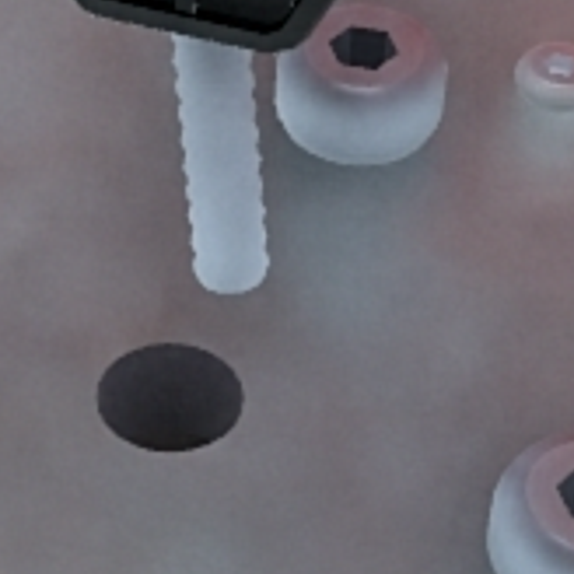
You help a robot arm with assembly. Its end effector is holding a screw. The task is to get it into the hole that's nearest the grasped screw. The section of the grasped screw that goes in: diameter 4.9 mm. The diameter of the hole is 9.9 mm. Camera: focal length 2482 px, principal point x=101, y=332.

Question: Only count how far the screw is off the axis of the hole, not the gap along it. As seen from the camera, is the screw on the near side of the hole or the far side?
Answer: far
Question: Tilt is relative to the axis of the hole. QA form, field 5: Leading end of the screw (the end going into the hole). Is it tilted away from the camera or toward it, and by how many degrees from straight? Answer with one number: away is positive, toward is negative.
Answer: -11°
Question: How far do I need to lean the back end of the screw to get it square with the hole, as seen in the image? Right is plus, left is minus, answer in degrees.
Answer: 6°
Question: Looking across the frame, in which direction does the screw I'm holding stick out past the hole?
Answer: To the right.
